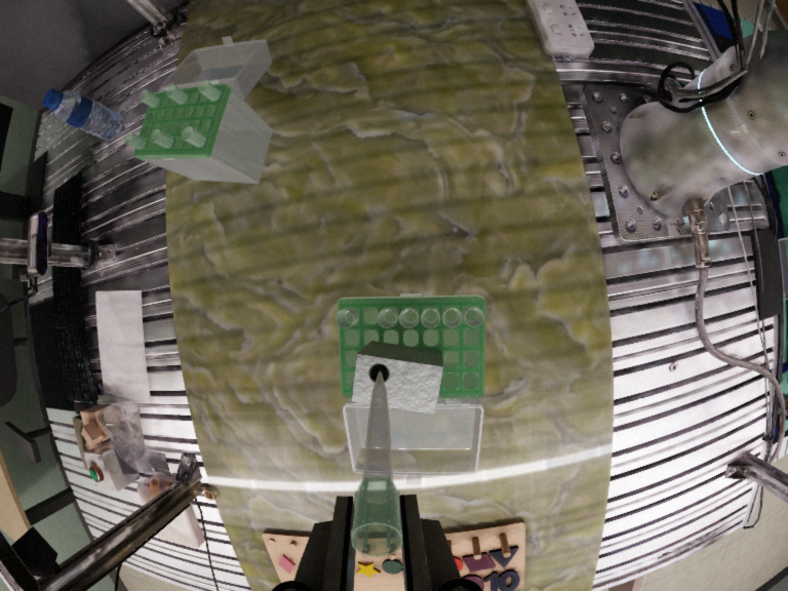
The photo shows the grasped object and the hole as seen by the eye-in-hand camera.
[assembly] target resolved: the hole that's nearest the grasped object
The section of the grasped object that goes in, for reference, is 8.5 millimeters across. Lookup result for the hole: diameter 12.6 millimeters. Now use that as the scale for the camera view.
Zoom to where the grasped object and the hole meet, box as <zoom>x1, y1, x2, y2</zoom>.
<zoom>330, 320, 440, 430</zoom>
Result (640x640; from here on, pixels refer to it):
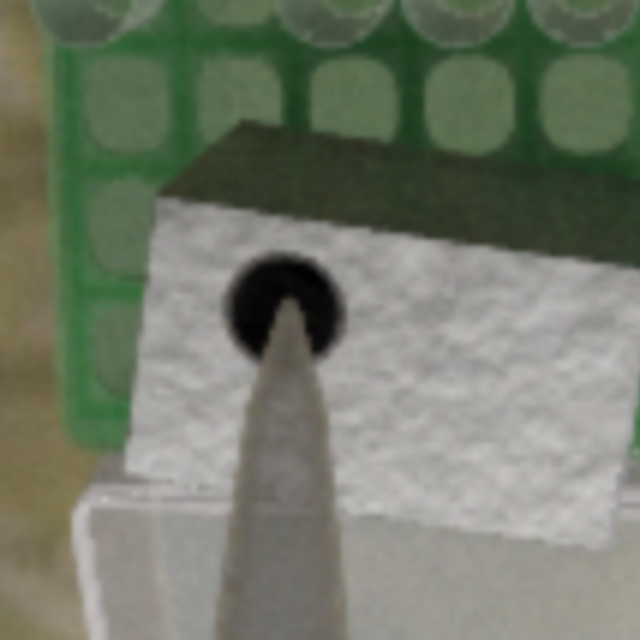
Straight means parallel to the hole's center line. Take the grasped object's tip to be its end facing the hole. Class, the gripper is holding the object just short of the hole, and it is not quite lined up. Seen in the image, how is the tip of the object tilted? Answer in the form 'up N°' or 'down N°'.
up 5°
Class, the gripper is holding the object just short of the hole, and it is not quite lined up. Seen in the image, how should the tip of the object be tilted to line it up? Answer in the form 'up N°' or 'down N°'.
down 5°
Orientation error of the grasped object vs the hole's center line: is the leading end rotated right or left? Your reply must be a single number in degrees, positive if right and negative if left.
-8
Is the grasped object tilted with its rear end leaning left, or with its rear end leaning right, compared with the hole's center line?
right
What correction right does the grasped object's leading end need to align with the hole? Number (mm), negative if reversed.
-0.9
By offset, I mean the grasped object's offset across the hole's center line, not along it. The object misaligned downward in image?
No
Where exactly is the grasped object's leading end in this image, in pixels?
[289, 304]
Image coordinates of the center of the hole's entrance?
[284, 312]
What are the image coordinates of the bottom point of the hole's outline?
[284, 365]
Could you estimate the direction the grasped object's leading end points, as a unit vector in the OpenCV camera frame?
[-0.03, -0.11, 0.99]
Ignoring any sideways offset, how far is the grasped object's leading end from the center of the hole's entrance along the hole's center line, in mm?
2.3 mm
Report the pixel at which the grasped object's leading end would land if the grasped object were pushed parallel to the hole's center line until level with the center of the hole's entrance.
[292, 300]
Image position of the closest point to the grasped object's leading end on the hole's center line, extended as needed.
[281, 317]
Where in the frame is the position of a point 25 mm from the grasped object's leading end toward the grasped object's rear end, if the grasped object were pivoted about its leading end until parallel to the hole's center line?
[252, 361]
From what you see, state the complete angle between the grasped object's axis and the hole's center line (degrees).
10
